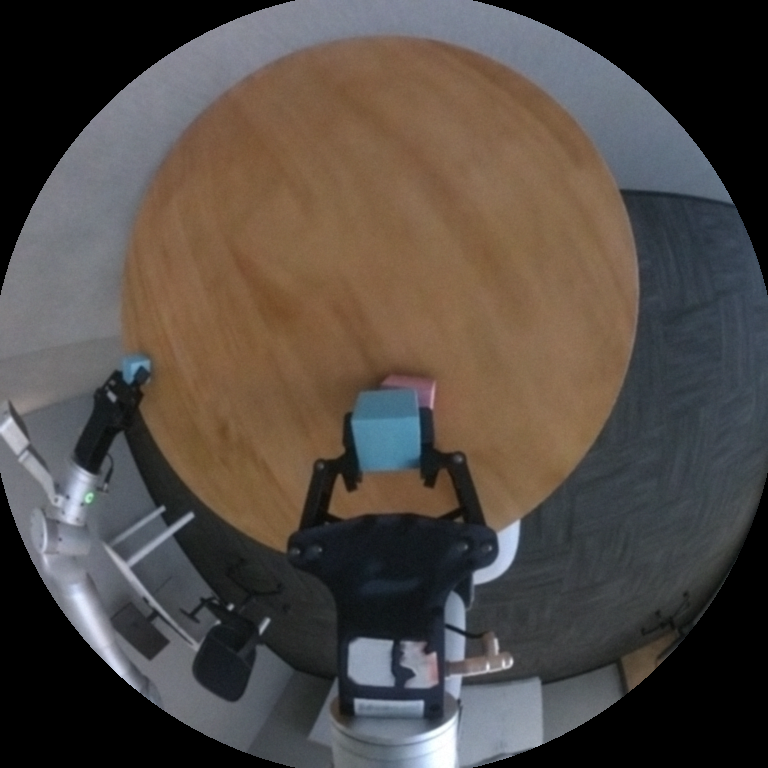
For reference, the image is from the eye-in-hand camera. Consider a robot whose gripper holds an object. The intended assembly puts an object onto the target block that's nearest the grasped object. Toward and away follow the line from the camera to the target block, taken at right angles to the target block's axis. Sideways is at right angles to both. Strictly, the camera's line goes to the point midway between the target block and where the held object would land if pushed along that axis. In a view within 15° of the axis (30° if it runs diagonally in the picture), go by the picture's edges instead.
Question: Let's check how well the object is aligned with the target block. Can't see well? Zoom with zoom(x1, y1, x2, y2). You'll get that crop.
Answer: zoom(320, 310, 450, 440)
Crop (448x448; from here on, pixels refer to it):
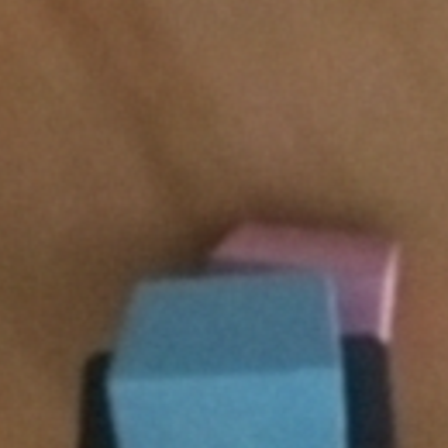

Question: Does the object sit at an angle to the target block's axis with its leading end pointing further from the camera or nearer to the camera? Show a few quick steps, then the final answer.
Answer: Leading end at (240, 359)
20 mm back along its center line: (235, 429)
If it were straight, that would be at (209, 404)
The difference has a component of 10.2 px further from the camera
At about 6.29 px/mm, that's 10.2 / 6.29 = 1.6 mm
Its tail end leans asin(1.6 / 20) = 5° that way, so its leading end points nearer to the camera
Answer: nearer

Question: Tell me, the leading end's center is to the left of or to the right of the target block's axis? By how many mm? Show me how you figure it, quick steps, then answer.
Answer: Leading end at (240, 359), target block at (289, 352)
Gap along the axis ≈ 6.4 mm
Pushed straight on, it lands at (248, 347)
Its miss has a component of 37.9 px to the left
Scale that way ≈ 5.98 px/mm
Offset = 37.9 / 5.98 = 6.3 mm
Answer: left, 6.3 mm

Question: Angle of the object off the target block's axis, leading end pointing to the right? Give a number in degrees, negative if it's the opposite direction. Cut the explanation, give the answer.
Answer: -14

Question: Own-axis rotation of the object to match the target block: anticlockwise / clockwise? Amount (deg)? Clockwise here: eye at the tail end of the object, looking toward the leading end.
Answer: clockwise, 7 deg

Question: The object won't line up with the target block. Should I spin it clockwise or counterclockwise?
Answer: Spin it 7° clockwise.

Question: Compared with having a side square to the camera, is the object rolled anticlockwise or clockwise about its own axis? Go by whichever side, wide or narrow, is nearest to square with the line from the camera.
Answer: anticlockwise
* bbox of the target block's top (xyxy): [197, 254, 389, 446]
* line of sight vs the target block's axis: 21 deg
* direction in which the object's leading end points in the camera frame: [0.05, -0.40, 0.91]
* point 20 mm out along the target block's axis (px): (266, 395)
